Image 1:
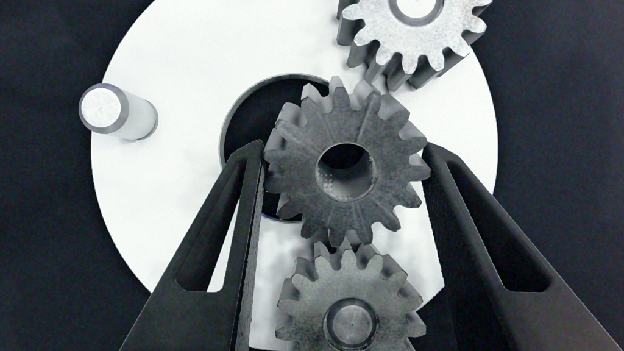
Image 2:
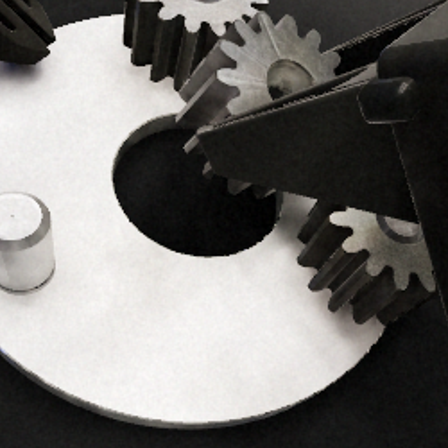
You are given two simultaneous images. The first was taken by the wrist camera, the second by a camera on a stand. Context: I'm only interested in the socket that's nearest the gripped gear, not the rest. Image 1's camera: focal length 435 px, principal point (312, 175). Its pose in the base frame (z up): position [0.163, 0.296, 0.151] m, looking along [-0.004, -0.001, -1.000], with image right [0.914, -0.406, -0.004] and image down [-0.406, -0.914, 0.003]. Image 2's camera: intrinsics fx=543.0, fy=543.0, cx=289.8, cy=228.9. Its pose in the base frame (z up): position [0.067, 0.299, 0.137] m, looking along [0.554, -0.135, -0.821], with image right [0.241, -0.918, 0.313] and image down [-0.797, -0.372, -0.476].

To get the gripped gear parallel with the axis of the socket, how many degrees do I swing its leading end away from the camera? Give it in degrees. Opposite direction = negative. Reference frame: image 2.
-9
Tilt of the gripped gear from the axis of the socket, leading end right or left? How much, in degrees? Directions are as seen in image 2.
left, 16°
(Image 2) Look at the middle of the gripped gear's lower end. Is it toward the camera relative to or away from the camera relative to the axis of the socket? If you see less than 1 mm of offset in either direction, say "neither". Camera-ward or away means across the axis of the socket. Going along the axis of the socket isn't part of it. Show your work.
Leading end at (244, 128), socket at (202, 179)
Gap along the axis ≈ 12.7 mm
Pushed straight in, it lands at (234, 154)
Its miss has a component of 35.2 px away from the camera
Scale that way ≈ 2.65 px/mm
Offset = 35.2 / 2.65 = 13.3 mm
Answer: away
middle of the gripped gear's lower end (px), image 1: (340, 145)
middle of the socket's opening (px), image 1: (293, 148)
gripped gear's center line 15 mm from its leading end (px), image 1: (343, 159)
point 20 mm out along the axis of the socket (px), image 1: (290, 144)
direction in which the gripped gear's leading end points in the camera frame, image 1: [0.01, -0.32, 0.95]
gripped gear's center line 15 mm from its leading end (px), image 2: (270, 106)
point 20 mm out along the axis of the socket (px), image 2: (215, 138)
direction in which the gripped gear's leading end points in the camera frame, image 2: [-0.53, 0.24, 0.81]
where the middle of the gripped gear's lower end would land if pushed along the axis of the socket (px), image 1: (338, 148)
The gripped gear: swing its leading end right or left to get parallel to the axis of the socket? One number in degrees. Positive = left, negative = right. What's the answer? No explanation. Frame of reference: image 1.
0
